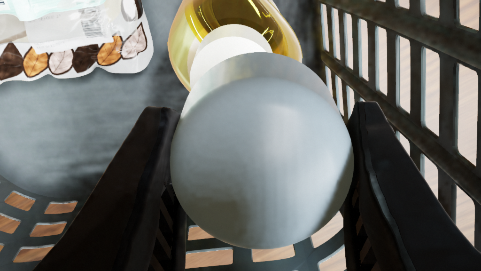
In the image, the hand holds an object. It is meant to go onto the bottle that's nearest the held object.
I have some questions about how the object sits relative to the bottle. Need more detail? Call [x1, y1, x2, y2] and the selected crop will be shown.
[130, 0, 400, 270]
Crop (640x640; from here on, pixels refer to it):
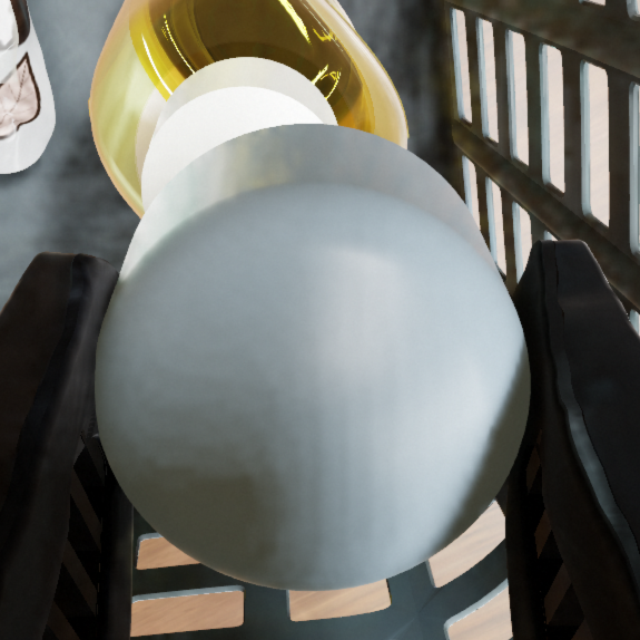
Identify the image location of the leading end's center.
(306, 307)
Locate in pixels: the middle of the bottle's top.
(243, 192)
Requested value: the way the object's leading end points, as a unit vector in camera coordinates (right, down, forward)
[0.02, -0.36, 0.93]
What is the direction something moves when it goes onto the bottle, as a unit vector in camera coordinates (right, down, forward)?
[0.01, -0.36, 0.93]
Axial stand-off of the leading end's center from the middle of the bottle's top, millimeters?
Hard to tell when looking along the axis: probably 40 to 56 mm. A side view would settle it.
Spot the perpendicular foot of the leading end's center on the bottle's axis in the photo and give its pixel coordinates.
(228, 334)
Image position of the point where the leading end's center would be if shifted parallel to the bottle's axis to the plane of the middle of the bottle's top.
(297, 172)
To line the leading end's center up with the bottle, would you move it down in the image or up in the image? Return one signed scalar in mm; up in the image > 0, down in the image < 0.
-2.7
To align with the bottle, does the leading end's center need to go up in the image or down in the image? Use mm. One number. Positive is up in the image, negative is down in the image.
-2.7
